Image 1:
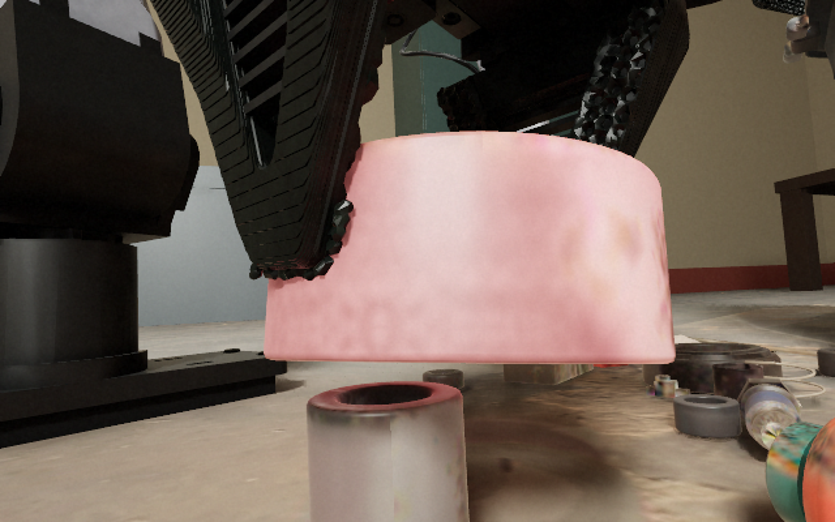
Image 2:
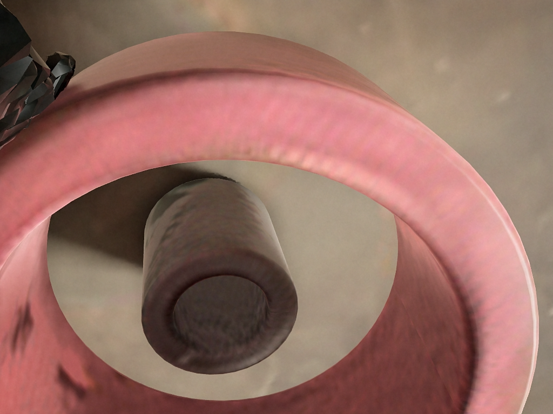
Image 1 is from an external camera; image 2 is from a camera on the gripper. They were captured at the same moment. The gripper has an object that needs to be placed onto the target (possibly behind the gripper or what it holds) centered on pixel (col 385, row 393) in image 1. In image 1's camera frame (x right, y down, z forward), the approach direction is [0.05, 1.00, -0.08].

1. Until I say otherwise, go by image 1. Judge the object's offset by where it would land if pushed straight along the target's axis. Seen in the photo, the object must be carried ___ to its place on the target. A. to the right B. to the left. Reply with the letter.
B

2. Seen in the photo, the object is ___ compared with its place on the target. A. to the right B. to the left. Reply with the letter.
A

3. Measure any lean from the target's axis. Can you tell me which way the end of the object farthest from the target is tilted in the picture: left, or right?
Right

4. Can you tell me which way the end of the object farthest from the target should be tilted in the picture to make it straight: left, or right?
Left
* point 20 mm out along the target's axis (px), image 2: (236, 405)
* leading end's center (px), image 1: (462, 361)
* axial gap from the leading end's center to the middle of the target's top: 4.9 mm
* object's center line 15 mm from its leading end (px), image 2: (227, 320)
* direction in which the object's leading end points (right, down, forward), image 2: [-0.08, -0.40, 0.91]
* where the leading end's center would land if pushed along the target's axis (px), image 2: (223, 247)
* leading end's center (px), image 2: (227, 264)
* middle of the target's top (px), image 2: (222, 317)

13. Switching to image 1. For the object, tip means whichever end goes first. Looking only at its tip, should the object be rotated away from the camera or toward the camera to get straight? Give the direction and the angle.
Away from the camera, 7°

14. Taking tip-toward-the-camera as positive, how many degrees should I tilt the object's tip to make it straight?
-7 degrees
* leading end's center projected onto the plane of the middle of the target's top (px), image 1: (463, 388)
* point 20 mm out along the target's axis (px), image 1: (380, 282)
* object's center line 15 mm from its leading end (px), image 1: (461, 280)

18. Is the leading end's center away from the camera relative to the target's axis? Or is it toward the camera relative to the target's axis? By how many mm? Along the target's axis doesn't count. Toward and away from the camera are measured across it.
away, 1.5 mm
